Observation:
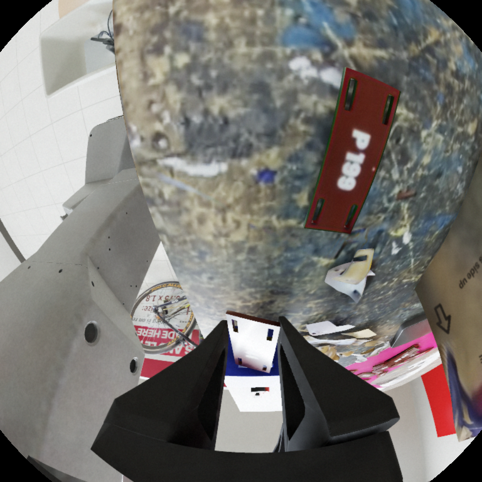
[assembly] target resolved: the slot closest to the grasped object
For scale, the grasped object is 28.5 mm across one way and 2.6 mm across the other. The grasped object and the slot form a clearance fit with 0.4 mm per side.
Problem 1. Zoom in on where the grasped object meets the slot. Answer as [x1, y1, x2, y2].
[210, 290, 310, 390]
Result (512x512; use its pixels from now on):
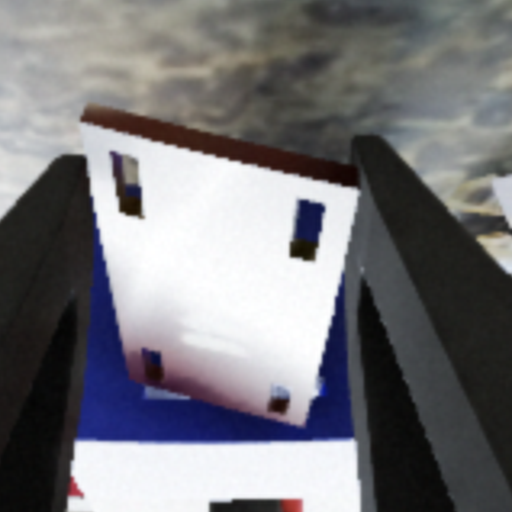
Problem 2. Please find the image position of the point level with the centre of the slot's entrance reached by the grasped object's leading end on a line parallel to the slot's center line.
(218, 401)
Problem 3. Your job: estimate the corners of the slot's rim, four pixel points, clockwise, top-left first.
(144, 379), (325, 377), (326, 396), (143, 398)
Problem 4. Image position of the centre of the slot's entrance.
(235, 389)
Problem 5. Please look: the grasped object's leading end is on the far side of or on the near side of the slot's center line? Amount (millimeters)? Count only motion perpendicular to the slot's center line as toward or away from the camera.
2.4 mm to the near side
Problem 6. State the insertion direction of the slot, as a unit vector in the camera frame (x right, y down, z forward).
[0.03, 0.76, 0.65]
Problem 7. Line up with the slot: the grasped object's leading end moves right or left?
Right
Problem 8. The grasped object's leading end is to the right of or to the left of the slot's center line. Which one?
Left
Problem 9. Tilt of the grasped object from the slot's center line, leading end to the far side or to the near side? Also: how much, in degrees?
3° to the near side
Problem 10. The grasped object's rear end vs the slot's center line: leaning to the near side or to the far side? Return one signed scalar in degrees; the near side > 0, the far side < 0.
-3
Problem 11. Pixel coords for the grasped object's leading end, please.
(218, 397)
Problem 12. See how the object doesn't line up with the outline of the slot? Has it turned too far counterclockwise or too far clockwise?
clockwise
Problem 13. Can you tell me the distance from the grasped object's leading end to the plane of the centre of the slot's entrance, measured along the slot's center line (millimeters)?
2.6
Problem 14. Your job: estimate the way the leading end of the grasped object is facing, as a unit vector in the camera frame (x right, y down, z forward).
[0.04, 0.79, 0.61]
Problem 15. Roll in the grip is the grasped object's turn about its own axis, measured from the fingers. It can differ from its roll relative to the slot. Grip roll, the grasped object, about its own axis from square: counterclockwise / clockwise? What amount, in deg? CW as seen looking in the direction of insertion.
16° clockwise
